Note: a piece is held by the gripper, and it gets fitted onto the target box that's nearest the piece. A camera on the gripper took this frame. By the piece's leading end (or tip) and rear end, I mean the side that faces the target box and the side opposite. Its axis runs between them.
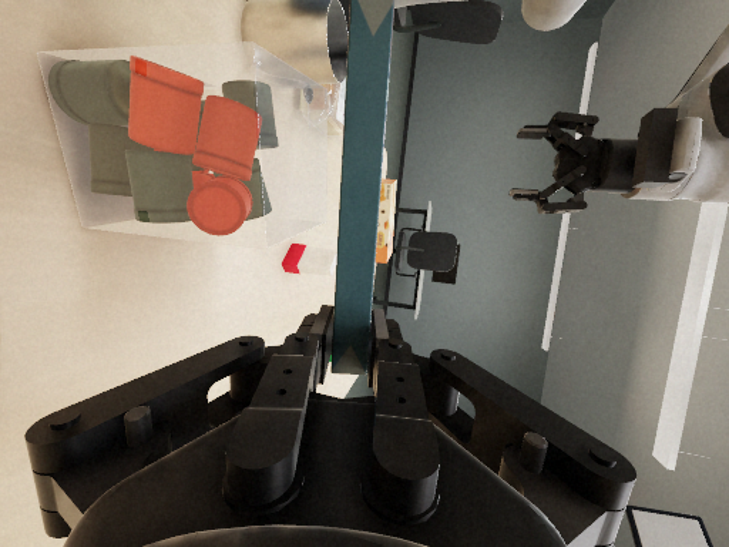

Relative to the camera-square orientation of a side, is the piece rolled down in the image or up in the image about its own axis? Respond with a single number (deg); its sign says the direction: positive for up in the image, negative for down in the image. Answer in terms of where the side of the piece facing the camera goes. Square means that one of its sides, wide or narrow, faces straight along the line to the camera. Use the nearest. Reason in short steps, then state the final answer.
Across its leading end, its midline runs from [341, 331] to [358, 49]
Square to the camera, that would run from [341, 332] to [358, 51]
So it's rolled about 1° down in the image
=> -1

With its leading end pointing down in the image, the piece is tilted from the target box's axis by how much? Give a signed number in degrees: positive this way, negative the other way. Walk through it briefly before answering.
Leading end at [348, 204]
10 mm back along its center line: [367, 206]
If it were straight, that would be at [366, 206]
The difference has a component of 0.2 px down in the image
At about 1.89 px/mm, that's 0.2 / 1.89 = 0.1 mm
Its rear end leans asin(0.1 / 10) = 1° that way, so its leading end points up in the image
=> -1

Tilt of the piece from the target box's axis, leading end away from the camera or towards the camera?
towards

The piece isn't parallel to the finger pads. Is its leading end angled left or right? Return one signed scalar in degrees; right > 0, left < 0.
-88

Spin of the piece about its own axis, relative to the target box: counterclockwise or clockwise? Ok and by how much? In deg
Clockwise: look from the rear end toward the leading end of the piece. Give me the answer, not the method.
7° clockwise

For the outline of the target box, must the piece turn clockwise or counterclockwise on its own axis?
counterclockwise

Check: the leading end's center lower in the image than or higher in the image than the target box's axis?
lower

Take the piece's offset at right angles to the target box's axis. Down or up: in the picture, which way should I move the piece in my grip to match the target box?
up

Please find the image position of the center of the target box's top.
[301, 158]

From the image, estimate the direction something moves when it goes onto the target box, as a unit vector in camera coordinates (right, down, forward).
[-0.97, -0.12, 0.22]

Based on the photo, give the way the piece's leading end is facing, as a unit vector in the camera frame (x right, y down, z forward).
[-1.00, -0.08, 0.02]

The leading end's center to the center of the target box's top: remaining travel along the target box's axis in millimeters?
28.3 mm

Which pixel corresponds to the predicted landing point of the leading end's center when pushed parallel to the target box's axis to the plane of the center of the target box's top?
[300, 201]
